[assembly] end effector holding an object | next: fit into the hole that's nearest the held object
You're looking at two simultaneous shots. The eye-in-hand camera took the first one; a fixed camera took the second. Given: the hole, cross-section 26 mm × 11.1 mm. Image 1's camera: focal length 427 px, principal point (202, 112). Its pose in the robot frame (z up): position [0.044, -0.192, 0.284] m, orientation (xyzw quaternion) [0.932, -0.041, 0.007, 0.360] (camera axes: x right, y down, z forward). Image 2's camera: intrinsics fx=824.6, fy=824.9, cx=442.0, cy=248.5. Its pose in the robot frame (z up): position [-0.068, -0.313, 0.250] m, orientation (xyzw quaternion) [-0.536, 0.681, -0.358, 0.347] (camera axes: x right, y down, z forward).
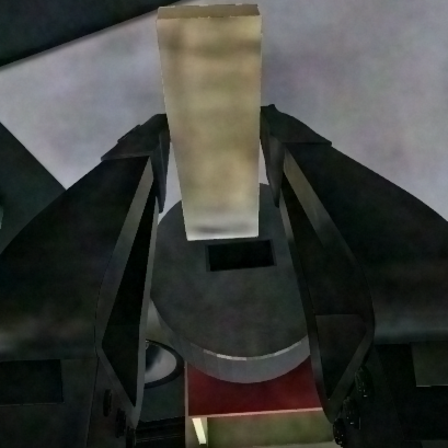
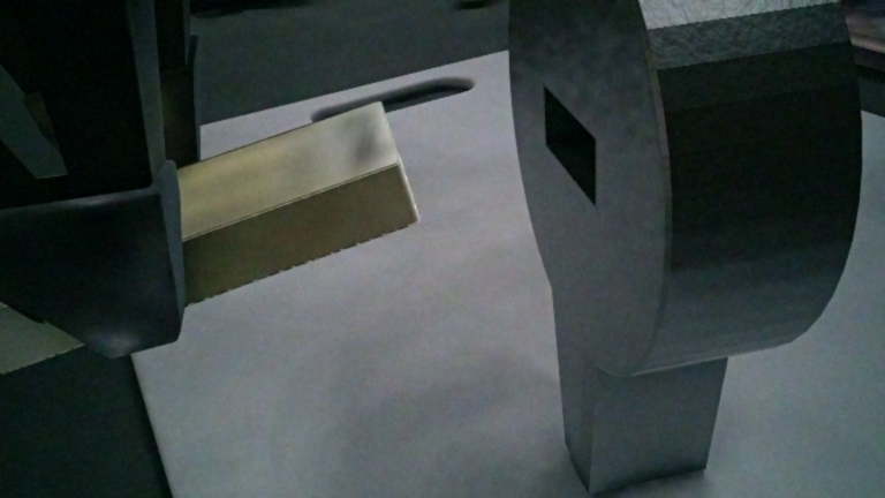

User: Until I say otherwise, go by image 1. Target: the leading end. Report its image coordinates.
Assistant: (222, 228)
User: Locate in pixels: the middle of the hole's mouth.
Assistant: (240, 255)
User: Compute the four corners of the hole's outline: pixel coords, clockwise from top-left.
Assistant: (207, 245), (269, 240), (274, 265), (209, 270)
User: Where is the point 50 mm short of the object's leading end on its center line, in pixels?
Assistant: (214, 106)
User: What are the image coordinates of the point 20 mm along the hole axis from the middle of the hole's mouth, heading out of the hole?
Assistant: (239, 227)
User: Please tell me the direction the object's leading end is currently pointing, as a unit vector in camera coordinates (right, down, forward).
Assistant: [0.07, 0.86, 0.51]
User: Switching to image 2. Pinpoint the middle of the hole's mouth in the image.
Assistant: (568, 142)
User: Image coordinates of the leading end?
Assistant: (400, 156)
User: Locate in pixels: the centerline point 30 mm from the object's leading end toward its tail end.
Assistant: (209, 222)
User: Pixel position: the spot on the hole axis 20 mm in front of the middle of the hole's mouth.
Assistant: (448, 161)
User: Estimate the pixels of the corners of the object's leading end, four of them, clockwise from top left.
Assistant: (380, 98), (399, 152), (422, 222), (401, 162)
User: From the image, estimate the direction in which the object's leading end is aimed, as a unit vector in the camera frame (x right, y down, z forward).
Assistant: [0.94, -0.33, 0.00]
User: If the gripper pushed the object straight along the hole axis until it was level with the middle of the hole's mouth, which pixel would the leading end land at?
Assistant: (581, 128)
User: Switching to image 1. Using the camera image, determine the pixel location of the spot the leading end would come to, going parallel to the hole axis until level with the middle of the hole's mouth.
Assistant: (225, 268)
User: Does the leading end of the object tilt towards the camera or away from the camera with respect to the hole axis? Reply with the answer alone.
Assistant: Towards
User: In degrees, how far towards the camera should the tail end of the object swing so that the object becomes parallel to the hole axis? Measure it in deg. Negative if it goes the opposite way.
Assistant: 11
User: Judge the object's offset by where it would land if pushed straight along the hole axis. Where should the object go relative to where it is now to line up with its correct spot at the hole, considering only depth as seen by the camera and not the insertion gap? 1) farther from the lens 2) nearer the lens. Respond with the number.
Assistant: 1
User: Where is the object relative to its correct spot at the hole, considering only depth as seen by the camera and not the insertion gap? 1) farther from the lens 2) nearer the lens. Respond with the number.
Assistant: 2
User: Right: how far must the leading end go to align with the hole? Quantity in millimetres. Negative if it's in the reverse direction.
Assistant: 6.3
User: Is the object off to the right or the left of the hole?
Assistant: It's off to the left.
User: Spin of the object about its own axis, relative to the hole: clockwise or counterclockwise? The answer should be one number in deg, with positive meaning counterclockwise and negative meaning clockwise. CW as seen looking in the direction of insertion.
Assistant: -2
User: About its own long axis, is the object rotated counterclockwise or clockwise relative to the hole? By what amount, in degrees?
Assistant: Clockwise, 2°
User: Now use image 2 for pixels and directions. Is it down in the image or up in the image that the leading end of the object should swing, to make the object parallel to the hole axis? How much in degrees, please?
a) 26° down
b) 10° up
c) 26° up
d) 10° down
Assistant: d
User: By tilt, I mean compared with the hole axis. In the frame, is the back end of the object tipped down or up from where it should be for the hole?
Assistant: down
